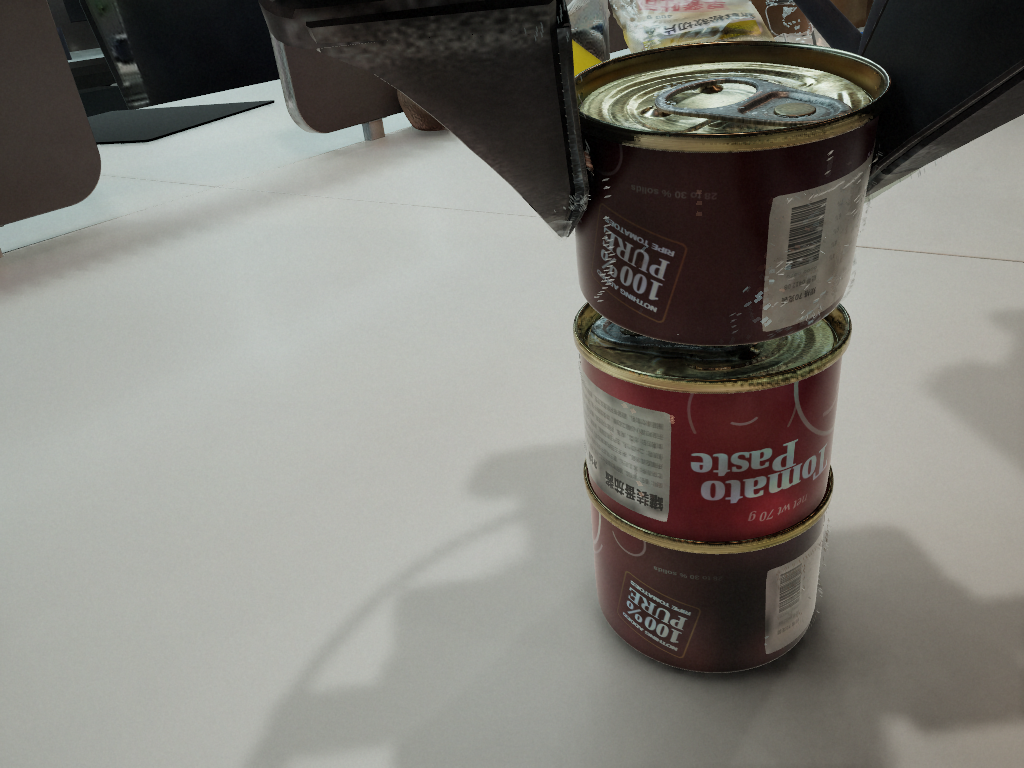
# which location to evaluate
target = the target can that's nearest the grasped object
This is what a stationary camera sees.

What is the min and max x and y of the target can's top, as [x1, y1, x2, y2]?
[573, 269, 853, 380]
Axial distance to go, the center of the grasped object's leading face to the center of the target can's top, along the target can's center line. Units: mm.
6.5 mm
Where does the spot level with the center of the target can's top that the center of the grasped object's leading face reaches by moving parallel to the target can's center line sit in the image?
x=709, y=310
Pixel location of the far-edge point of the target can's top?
x=707, y=268
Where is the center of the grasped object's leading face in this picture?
x=710, y=280
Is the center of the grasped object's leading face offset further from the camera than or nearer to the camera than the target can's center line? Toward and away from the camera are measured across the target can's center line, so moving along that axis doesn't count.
further
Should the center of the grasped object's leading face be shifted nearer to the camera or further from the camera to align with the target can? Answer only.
nearer
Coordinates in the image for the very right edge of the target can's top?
x=852, y=315
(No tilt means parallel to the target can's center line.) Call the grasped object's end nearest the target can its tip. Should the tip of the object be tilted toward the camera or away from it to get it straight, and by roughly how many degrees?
Toward the camera, 8°
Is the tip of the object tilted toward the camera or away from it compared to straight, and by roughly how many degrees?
Away from the camera, 8°
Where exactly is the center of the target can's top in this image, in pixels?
x=706, y=316
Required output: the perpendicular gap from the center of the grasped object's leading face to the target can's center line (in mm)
3.0 mm
